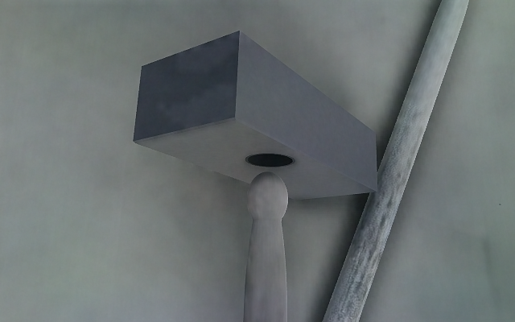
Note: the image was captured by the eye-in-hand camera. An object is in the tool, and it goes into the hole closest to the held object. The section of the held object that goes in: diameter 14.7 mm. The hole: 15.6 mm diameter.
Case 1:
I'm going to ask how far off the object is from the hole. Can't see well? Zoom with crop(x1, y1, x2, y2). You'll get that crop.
crop(180, 132, 370, 322)
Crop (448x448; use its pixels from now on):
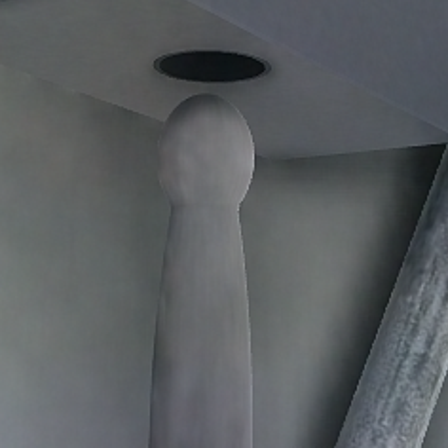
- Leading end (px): (206, 94)
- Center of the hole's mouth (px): (212, 67)
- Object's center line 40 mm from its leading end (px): (201, 365)
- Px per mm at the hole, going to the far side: 1.9
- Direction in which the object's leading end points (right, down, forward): [0.02, -0.96, 0.27]
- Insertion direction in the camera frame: [0.04, -0.96, 0.28]
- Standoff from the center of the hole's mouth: 2.2 mm
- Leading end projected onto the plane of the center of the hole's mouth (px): (206, 80)
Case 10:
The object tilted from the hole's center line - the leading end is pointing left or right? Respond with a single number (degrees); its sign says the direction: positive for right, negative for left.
-0.8
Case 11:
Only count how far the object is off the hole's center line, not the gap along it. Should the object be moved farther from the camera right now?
No
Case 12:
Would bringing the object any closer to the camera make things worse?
No
